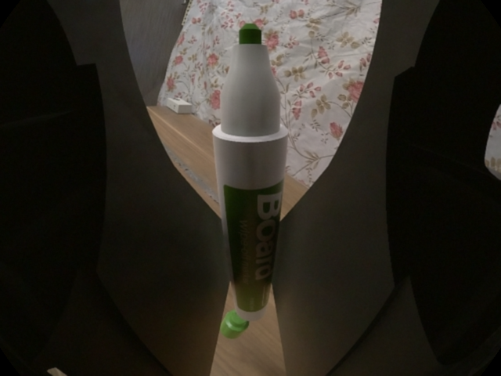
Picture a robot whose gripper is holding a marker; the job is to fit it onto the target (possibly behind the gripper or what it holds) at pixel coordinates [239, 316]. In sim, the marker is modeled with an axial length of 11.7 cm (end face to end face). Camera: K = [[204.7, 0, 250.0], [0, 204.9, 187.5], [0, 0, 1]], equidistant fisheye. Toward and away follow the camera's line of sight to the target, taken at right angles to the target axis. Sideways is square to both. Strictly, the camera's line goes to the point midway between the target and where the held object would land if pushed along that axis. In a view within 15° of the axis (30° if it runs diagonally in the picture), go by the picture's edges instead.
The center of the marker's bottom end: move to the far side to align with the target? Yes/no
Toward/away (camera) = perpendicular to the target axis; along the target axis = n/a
yes
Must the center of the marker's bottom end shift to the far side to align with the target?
yes
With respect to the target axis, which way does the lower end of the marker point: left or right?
right
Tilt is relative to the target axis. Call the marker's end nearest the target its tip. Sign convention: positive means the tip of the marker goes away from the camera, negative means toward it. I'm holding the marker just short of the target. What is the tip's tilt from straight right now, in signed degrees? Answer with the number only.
8
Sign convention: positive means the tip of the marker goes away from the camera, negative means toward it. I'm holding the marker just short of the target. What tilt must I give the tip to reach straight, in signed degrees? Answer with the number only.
-8
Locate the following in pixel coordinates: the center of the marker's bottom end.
(251, 307)
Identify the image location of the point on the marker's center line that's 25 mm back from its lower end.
(251, 285)
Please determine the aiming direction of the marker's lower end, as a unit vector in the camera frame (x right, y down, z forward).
[0.00, 0.84, 0.54]
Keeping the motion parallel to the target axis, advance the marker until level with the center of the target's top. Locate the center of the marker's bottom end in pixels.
(240, 321)
